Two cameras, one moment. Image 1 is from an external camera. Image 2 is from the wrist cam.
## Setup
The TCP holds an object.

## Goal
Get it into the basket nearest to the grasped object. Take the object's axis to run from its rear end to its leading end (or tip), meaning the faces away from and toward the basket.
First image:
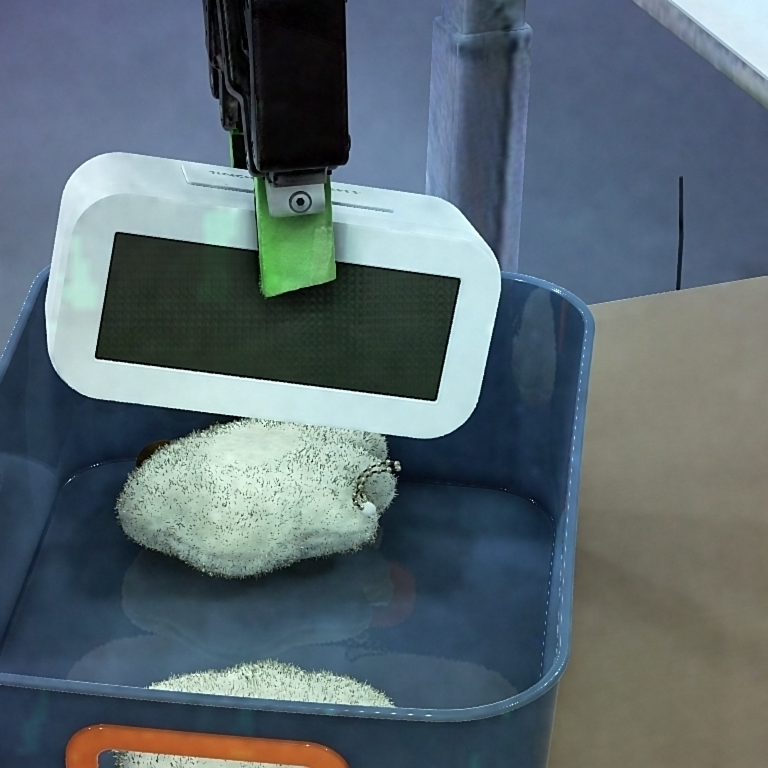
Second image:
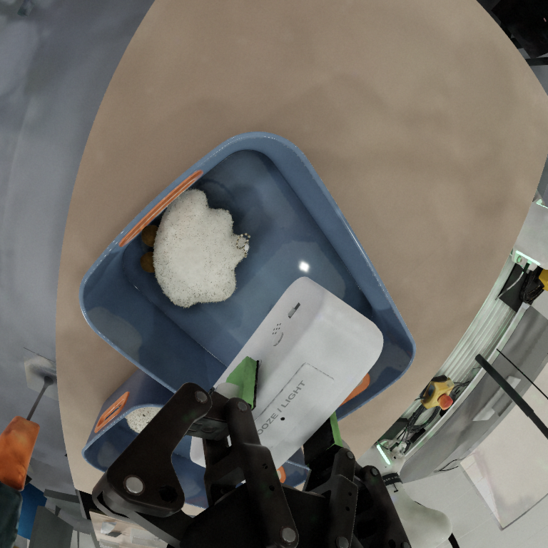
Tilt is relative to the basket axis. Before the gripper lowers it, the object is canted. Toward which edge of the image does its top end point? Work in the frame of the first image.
Right
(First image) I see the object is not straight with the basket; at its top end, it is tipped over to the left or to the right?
It is tipped to the right.
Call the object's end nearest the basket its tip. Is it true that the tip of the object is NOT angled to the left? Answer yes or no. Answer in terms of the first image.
no
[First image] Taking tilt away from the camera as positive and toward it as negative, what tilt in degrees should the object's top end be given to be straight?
-11.4°
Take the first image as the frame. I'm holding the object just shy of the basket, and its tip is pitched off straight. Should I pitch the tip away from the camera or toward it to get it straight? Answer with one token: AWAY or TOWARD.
AWAY
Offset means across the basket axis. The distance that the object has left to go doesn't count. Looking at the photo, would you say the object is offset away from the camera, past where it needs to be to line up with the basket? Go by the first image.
Yes
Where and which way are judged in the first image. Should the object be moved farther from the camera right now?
No
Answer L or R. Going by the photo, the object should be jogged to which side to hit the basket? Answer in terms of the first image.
R
